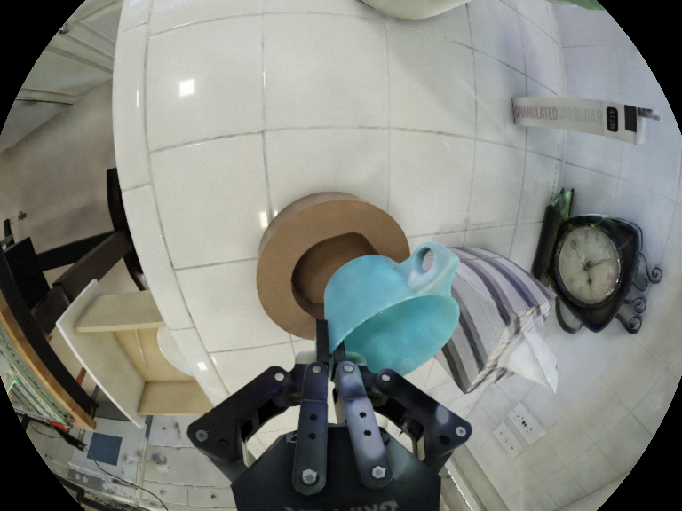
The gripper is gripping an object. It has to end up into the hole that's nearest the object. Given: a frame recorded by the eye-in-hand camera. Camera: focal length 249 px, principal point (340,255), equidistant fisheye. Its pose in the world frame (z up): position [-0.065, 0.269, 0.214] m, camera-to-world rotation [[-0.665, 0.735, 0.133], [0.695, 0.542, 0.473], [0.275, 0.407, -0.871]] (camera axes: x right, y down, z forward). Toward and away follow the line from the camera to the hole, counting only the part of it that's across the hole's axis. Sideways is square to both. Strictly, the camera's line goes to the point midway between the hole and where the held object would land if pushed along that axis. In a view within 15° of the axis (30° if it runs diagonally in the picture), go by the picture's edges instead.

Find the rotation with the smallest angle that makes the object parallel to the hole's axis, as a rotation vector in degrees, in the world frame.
[7, -5, 0]

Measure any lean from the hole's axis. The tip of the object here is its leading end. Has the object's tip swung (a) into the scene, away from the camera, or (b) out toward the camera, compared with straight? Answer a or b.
b

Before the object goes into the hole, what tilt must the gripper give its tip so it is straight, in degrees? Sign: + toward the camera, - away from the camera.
-8°

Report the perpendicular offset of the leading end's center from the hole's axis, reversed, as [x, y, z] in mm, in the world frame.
[10.2, -13.0, 0.0]

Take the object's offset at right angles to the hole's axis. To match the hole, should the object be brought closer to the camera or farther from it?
Closer

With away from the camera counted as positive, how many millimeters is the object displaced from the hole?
9.0 mm

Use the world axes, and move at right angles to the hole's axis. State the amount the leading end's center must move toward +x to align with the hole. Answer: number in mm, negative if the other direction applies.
10.2
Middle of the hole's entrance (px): (339,281)
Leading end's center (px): (362,288)
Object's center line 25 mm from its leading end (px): (375,308)
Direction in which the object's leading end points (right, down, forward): [-0.31, -0.53, 0.79]
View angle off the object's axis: 47°
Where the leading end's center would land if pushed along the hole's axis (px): (357,279)
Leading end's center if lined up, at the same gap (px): (344,289)
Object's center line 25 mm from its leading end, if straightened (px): (374,305)
